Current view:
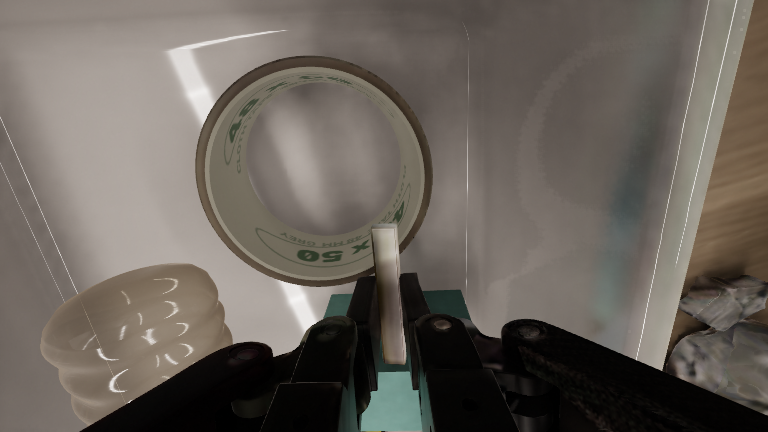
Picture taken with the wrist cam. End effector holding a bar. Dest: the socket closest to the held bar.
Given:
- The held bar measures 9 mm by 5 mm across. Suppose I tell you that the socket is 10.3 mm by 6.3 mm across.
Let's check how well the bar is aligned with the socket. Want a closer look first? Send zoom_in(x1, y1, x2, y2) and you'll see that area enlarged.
zoom_in(340, 312, 460, 432)
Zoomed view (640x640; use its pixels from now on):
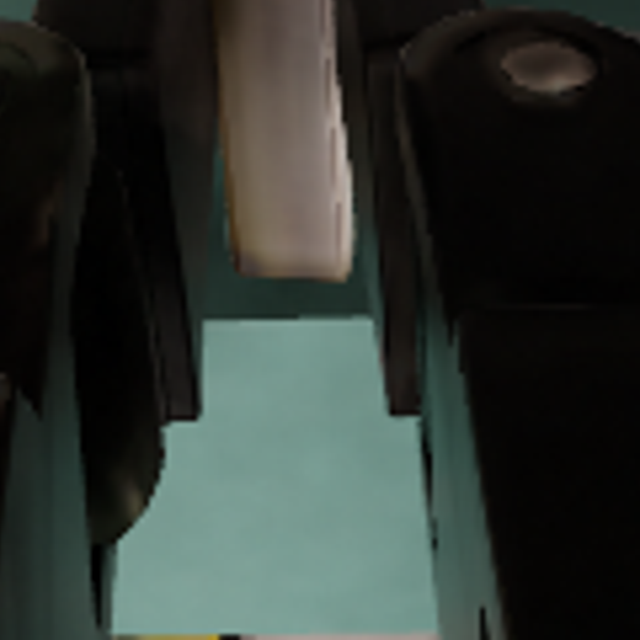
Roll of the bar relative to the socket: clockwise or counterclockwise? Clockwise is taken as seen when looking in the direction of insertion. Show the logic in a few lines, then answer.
Across its leading end, its midline runs from (236, 254) to (353, 260)
Matched to the socket, that would run from (235, 259) to (353, 255)
So it's rolled about 7° clockwise
=> Clockwise
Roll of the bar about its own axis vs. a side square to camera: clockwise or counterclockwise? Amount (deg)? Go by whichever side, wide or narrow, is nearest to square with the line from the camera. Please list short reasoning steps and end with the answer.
Across its leading end, its midline runs from (236, 254) to (353, 260)
Square to the camera, that would run from (235, 262) to (353, 252)
So it's rolled about 10° clockwise
=> Clockwise, 10°
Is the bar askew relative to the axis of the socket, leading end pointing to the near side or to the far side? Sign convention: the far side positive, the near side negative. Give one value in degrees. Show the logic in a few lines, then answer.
If it were straight, the bar would be seen about 47° from end-on
It's seen about 46° from end-on
Its rear end leans 47 - 46 = 1° to the near side, so its leading end points to the far side
=> +1
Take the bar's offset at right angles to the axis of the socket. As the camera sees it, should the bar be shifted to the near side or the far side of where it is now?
the far side
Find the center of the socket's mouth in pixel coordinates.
(290, 224)
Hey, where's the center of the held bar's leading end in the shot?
(294, 257)
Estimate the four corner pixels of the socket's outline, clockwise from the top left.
(227, 198), (353, 194), (355, 252), (224, 255)
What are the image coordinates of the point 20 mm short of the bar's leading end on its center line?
(275, 40)
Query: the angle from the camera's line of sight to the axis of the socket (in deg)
48°
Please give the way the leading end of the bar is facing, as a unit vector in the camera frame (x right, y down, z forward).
[0.08, 0.94, 0.33]
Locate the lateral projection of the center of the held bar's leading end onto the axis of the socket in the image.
(288, 200)
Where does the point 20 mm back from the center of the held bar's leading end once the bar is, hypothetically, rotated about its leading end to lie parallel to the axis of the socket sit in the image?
(278, 38)
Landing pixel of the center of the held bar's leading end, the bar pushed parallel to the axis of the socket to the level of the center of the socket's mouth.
(296, 282)
